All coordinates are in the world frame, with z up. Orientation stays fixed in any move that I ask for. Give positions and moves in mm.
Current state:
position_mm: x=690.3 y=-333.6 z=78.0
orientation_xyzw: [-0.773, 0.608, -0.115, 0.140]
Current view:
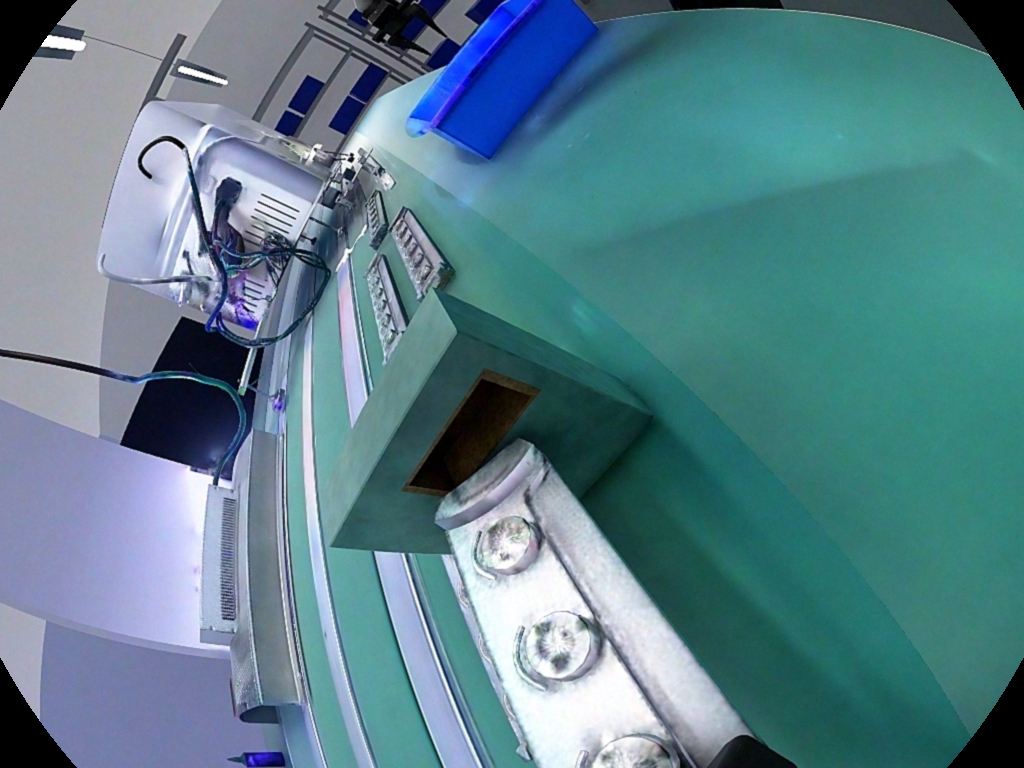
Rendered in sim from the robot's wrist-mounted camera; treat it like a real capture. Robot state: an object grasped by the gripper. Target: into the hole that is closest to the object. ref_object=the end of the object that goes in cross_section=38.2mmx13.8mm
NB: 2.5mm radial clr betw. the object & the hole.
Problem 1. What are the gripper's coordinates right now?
x=690.3 y=-333.6 z=78.0
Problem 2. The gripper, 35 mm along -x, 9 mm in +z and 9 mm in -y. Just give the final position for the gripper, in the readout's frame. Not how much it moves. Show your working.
Now at x=690.3 y=-333.6 z=78.0
Move by x=-35.0 y=-9.0 z=9.0
x: 690.3 - 35.0 = 655.3
y: -333.6 - 9.0 = -342.6
z: 78.0 + 9.0 = 87.0
=> x=655.3 y=-342.6 z=87.0
